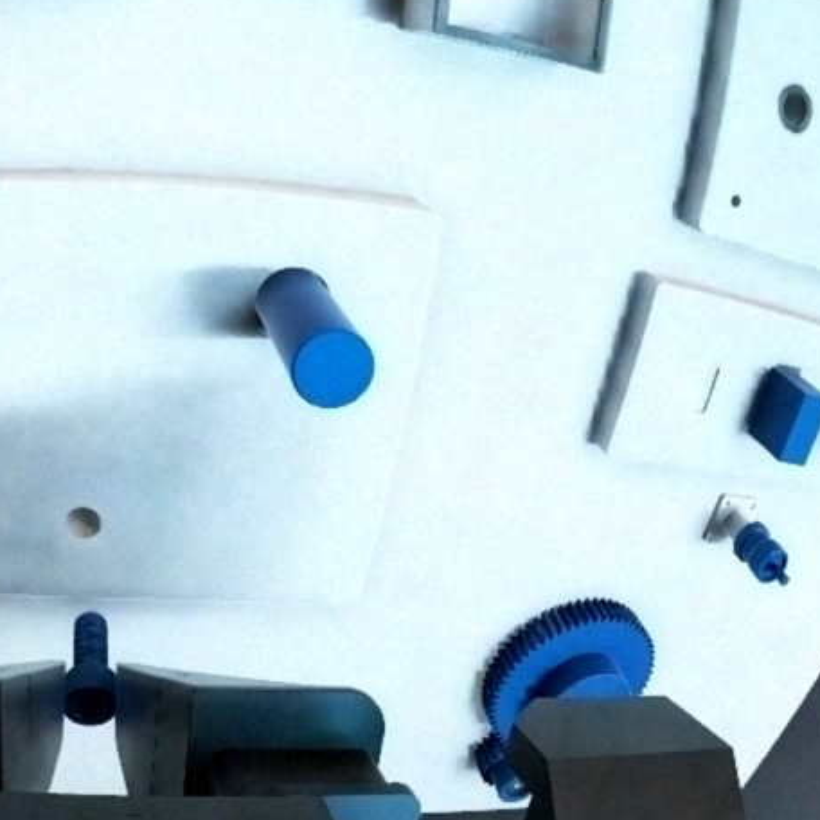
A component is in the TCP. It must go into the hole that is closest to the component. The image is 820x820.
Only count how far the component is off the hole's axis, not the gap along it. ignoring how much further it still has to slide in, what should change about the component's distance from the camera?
make it closer
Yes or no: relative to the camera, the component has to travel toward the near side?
Yes
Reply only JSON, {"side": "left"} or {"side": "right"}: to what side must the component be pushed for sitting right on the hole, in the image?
{"side": "left"}
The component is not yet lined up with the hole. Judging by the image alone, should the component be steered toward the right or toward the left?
Toward the left
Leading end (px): [90, 624]
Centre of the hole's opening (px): [82, 523]
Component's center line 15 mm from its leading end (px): [90, 667]
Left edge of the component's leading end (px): [74, 624]
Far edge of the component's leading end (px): [90, 637]
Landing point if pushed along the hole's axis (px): [91, 578]
